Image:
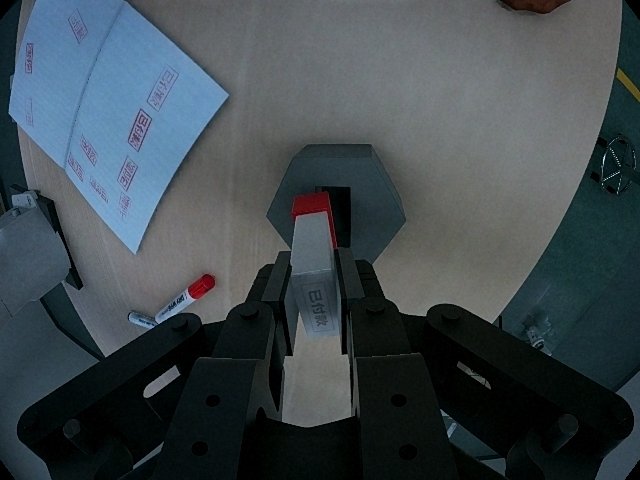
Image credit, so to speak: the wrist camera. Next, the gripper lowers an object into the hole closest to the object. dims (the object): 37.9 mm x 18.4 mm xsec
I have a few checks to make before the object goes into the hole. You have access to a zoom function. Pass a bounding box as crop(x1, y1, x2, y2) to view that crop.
crop(210, 150, 410, 350)
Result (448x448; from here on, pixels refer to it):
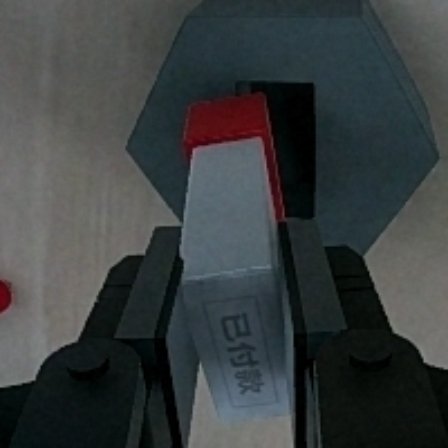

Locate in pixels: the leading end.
(239, 166)

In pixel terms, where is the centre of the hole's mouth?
(277, 153)

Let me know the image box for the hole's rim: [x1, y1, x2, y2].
[234, 81, 314, 219]

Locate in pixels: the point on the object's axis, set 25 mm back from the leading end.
(240, 219)

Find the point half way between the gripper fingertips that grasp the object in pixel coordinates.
(238, 290)

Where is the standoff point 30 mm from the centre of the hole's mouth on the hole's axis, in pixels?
(259, 215)

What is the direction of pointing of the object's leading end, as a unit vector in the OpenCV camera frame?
[-0.02, -0.51, 0.86]

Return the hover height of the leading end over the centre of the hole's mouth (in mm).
5.8

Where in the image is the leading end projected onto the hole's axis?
(274, 163)

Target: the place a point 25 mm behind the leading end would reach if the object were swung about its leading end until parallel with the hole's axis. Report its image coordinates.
(218, 219)

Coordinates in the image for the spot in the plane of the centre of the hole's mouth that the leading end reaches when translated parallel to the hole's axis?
(243, 156)

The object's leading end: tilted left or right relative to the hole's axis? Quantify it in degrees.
10° left

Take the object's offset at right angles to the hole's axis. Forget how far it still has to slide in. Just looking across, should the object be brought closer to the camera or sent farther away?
closer

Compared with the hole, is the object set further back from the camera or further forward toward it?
Further back

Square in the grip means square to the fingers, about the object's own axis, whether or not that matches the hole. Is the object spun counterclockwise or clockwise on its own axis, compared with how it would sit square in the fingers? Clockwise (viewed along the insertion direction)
counterclockwise

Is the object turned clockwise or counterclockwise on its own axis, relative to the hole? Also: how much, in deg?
7° counterclockwise

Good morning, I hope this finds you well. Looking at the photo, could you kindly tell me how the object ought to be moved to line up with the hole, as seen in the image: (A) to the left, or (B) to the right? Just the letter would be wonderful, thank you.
B

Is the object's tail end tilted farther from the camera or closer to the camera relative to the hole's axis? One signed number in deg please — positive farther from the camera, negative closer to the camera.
-4

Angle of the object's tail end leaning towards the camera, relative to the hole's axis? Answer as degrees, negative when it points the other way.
4

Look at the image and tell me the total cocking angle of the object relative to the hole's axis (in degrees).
11
